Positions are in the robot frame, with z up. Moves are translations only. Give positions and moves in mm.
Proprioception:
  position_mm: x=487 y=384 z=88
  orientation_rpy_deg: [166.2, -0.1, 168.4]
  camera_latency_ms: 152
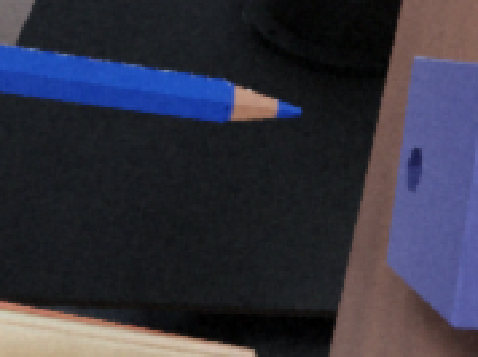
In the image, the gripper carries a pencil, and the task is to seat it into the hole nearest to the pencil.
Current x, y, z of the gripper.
x=487 y=384 z=88
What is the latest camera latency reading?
152 ms
